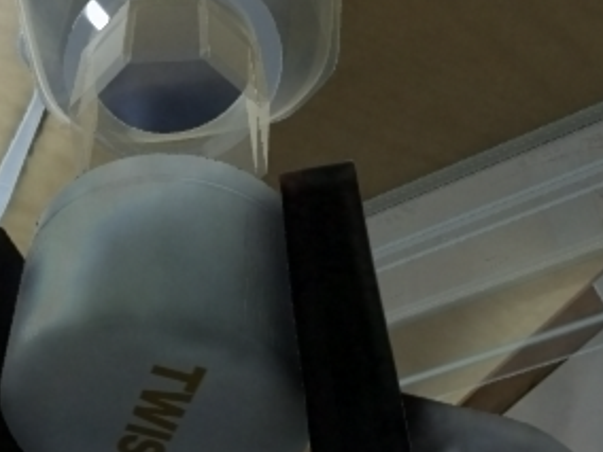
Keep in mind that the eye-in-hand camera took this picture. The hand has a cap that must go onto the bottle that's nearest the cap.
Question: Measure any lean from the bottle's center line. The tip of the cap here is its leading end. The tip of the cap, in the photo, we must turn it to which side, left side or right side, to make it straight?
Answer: left
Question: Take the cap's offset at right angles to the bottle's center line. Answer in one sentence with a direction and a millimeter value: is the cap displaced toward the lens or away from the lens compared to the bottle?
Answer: It is displaced 5.8 mm away from the lens.
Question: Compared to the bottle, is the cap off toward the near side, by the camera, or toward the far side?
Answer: Toward the far side, 5.8 mm.
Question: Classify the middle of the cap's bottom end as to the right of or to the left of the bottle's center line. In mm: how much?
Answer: Right, 0.1 mm
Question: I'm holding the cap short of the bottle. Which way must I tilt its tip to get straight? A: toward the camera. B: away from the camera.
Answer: B
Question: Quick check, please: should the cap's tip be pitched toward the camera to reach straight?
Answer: No
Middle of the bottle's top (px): (169, 142)
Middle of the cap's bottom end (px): (167, 270)
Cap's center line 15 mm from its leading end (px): (156, 372)
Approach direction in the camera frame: [0.08, -0.60, 0.80]
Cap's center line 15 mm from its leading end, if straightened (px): (164, 367)
